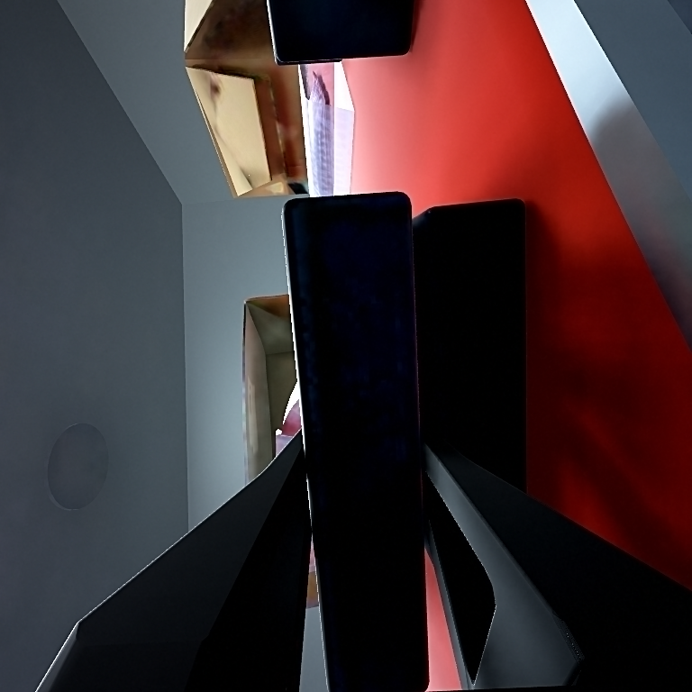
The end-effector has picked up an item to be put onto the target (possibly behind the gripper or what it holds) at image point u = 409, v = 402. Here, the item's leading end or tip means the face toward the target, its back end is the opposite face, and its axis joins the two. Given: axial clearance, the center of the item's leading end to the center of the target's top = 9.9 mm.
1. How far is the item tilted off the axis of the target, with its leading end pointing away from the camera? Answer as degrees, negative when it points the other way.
-4
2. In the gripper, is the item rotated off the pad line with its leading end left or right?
right
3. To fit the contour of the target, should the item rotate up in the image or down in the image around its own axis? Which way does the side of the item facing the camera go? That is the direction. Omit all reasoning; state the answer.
down
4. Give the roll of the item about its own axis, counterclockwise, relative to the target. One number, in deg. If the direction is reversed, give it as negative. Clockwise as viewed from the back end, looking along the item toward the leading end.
3
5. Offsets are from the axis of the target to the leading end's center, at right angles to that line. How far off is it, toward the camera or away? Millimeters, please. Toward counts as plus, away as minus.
+18 mm
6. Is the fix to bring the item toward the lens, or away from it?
Away from the lens, 18 mm.
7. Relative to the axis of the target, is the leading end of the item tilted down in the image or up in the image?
down
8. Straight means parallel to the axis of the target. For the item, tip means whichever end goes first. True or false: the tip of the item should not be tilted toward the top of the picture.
False
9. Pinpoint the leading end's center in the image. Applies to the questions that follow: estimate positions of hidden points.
(401, 425)
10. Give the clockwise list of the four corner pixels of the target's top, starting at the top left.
(376, 239), (425, 209), (451, 612), (401, 498)
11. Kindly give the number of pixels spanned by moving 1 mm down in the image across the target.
2.2
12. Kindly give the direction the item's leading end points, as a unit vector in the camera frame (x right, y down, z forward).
[1.00, -0.07, 0.01]
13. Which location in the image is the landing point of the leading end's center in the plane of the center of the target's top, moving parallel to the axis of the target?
(425, 421)
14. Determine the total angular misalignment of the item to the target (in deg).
7°
